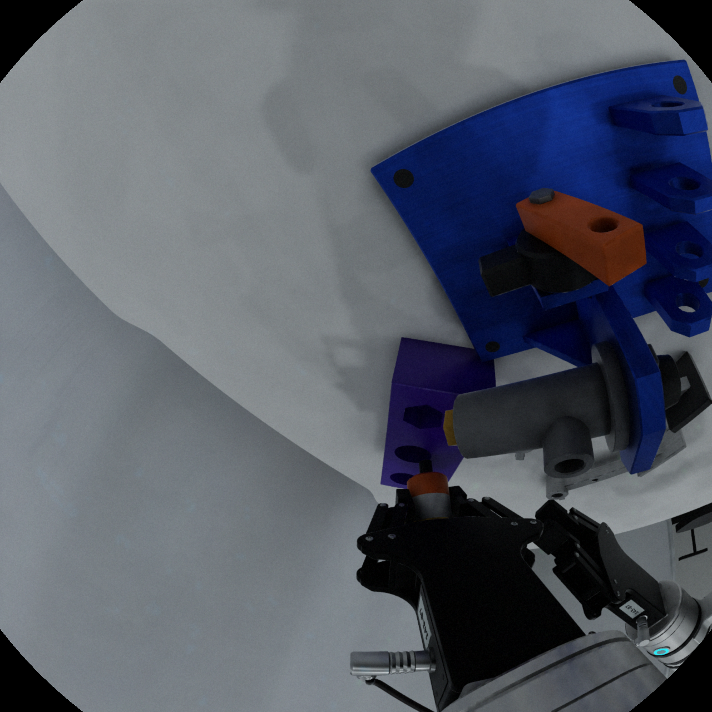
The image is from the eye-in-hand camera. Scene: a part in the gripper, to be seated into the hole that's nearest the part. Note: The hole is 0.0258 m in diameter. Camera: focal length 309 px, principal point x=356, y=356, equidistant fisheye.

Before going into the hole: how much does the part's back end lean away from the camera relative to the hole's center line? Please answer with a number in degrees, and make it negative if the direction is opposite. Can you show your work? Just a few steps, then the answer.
Leading end at x=425, y=461
30 mm back along its center line: x=429, y=502
If it were straight, that would be at x=418, y=502
The difference has a component of 0.1 px nearer to the camera
At about 0.48 px/mm, that's 0.1 / 0.48 = 0.2 mm
Its back end leans asin(0.2 / 30) = 0° that way
Final answer: 0
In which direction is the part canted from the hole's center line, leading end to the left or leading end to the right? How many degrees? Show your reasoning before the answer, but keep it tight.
Leading end at x=425, y=461
30 mm back along its center line: x=429, y=502
If it were straight, that would be at x=418, y=502
The difference has a component of 10.6 px to the right
At about 1.55 px/mm, that's 10.6 / 1.55 = 6.8 mm
Its back end leans asin(6.8 / 30) = 13° that way, so its leading end points to the left
Final answer: 13 deg left
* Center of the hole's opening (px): x=412, y=454
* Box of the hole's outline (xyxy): [394, 445, 431, 462]
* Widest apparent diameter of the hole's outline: 37 px
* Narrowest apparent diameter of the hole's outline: 17 px
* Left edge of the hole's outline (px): x=394, y=451
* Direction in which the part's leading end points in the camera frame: [0.02, -0.70, 0.71]
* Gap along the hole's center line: 3.8 mm
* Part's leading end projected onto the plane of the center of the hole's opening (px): x=425, y=456
